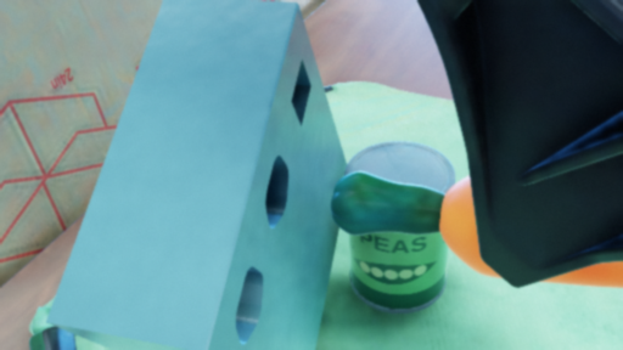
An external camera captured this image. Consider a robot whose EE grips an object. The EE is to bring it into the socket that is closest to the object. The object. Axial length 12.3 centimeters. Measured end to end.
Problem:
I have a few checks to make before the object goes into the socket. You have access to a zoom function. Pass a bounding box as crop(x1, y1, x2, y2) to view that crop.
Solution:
crop(240, 30, 540, 330)
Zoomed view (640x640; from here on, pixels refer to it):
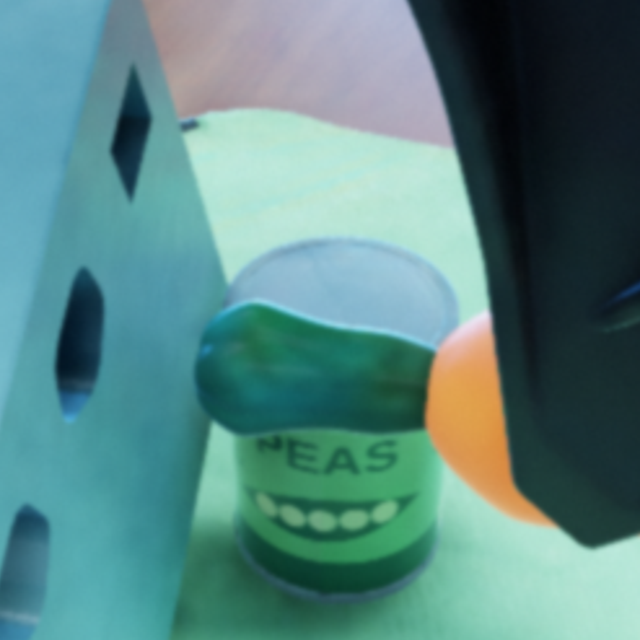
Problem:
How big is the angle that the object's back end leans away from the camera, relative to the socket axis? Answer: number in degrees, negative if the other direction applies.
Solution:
-3
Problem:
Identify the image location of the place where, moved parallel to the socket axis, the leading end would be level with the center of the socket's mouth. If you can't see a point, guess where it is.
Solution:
x=79, y=348
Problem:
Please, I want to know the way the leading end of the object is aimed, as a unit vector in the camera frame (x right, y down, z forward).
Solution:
[-0.95, -0.09, 0.30]
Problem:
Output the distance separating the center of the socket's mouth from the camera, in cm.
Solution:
18.8 cm
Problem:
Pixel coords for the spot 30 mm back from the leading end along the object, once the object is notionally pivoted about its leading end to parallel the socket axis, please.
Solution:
x=433, y=391
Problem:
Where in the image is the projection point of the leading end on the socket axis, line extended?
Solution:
x=203, y=358
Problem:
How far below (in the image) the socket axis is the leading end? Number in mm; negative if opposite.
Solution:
0.7
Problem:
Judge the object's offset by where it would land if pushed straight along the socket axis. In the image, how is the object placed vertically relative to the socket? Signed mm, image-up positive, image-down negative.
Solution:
-0.7 mm
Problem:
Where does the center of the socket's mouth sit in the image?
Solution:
x=81, y=343
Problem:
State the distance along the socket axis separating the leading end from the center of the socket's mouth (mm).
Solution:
16.9 mm
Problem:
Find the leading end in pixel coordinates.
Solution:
x=201, y=363
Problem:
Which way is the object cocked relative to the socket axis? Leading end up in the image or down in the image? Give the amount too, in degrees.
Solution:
Down, 1°
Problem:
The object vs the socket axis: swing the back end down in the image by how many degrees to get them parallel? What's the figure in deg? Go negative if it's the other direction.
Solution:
1
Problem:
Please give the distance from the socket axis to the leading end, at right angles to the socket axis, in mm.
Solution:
0.8 mm
